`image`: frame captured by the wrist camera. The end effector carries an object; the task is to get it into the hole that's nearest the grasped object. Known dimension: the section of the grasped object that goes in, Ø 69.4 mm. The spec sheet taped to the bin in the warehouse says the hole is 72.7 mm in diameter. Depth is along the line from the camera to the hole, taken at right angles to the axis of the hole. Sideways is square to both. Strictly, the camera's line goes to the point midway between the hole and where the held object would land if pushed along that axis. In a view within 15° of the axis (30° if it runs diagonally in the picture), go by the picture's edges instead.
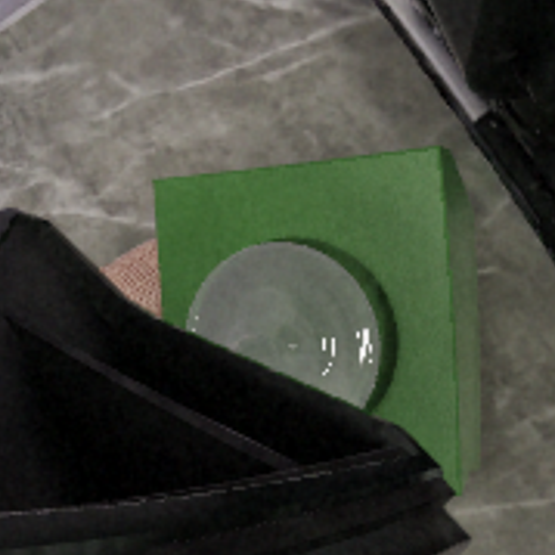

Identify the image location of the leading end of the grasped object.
(280, 347)
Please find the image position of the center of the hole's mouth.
(293, 342)
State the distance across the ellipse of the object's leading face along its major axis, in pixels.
206
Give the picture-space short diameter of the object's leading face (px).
189
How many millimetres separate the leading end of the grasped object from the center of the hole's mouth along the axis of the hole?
Can't tell exactly at this size: about 0 to 28 mm. A closer look would settle it.
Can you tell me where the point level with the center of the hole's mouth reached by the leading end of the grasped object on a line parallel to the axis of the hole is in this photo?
(291, 341)
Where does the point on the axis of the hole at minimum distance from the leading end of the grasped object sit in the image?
(282, 348)
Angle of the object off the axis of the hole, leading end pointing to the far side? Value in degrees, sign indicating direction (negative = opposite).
-4.6
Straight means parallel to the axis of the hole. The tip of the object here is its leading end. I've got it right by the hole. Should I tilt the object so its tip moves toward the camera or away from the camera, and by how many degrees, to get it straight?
Tip away from the camera, 4.6°
